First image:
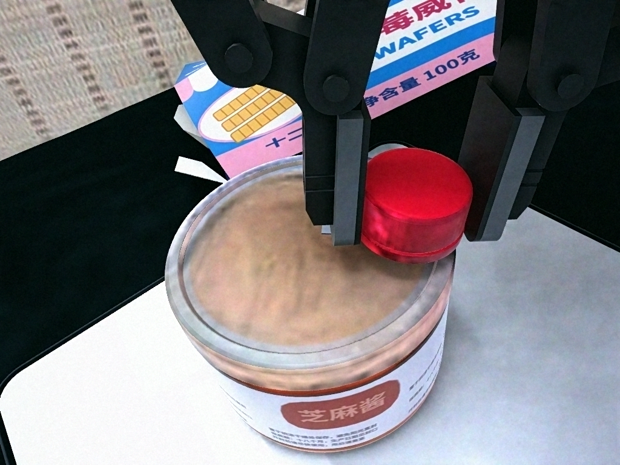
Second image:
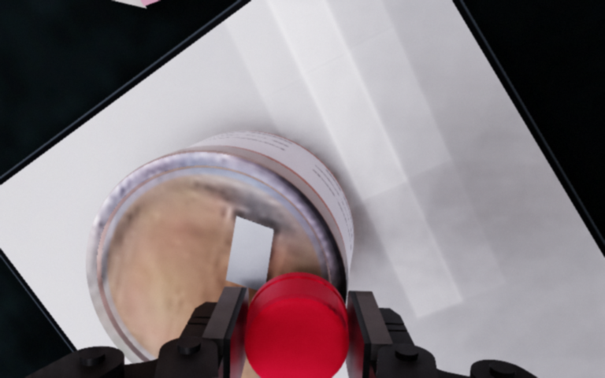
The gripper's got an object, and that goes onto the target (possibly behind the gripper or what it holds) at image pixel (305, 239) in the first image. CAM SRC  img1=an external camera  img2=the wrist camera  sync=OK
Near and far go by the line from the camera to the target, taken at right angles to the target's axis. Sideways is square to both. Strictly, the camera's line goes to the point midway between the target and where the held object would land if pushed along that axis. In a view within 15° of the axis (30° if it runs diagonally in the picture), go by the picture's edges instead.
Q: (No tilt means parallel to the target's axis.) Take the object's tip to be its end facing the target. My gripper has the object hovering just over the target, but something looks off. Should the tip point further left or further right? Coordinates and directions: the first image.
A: Further right.
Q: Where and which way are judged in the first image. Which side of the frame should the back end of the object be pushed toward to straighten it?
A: Left
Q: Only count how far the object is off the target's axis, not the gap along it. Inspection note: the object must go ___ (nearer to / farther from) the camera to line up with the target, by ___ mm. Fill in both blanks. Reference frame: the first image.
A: Farther from, 3.7 mm
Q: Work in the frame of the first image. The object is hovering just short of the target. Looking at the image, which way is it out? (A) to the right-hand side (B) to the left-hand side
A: A
